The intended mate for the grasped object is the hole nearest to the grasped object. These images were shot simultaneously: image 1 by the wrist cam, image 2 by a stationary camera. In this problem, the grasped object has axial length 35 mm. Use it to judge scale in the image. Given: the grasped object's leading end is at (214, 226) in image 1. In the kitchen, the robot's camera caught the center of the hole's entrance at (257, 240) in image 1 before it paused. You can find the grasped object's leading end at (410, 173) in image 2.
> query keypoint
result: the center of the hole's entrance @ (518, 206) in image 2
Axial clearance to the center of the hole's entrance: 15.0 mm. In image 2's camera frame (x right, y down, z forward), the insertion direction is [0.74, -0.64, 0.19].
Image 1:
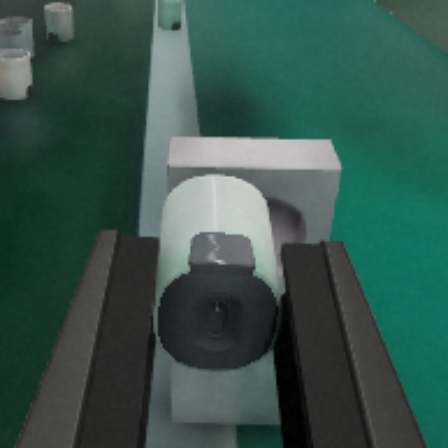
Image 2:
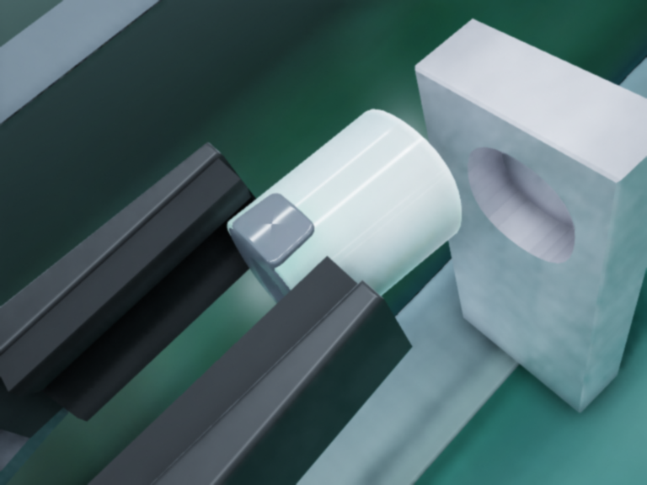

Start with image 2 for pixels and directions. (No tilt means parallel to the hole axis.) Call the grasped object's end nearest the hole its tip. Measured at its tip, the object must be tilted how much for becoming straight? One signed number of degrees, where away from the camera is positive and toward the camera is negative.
-2°
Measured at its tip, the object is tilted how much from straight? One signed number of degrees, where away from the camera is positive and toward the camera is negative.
+2°
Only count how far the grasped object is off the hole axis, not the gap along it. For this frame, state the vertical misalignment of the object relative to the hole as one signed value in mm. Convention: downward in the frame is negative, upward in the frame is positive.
+19.4 mm
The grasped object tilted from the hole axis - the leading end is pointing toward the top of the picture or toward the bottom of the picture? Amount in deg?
down, 1°
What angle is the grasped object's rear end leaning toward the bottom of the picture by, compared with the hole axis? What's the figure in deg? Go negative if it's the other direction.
-1
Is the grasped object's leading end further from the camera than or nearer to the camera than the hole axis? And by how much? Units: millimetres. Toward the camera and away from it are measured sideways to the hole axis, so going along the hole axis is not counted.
nearer, 6.6 mm
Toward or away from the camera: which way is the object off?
Toward the camera
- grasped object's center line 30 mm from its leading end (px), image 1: (216, 305)
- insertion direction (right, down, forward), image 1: [0.03, -0.52, 0.86]
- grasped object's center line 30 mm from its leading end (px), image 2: (294, 269)
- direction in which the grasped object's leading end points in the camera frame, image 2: [0.75, -0.62, 0.23]
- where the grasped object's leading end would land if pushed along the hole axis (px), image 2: (464, 127)
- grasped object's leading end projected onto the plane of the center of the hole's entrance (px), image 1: (213, 195)
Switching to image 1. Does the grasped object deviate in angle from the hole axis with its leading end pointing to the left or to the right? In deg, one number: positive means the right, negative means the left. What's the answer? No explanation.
0
